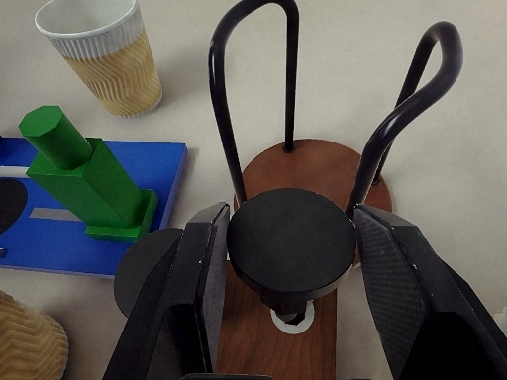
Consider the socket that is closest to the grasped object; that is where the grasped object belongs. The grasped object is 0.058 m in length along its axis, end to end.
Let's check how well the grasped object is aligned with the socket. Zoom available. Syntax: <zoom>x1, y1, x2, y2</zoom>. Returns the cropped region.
<zoom>220, 250, 320, 350</zoom>
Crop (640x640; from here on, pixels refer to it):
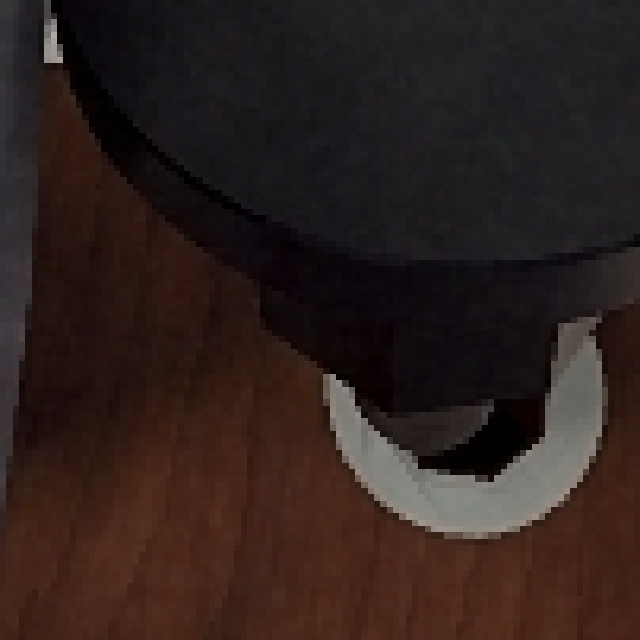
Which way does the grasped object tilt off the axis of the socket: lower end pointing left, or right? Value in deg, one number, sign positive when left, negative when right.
+2
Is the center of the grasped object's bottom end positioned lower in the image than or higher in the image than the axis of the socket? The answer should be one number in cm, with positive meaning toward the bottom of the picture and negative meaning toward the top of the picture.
+0.25
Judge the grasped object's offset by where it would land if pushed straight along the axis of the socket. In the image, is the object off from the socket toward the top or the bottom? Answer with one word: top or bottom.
bottom
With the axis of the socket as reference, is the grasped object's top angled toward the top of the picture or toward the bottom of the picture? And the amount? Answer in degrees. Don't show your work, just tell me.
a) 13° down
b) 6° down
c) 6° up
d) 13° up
d
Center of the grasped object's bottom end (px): [422, 402]
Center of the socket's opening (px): [464, 385]
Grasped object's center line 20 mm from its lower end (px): [429, 262]
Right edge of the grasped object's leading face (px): [482, 402]
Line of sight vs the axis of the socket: 11°
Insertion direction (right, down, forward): [0.09, 0.54, 0.84]
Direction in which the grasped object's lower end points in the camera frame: [0.05, 0.71, 0.70]
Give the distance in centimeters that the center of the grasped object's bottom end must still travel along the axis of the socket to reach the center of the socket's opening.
Hard to tell when looking along the axis: about 0.40 to 2.00 cm. A side view would settle it.
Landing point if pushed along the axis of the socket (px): [422, 422]
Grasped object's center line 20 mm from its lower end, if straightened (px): [421, 335]
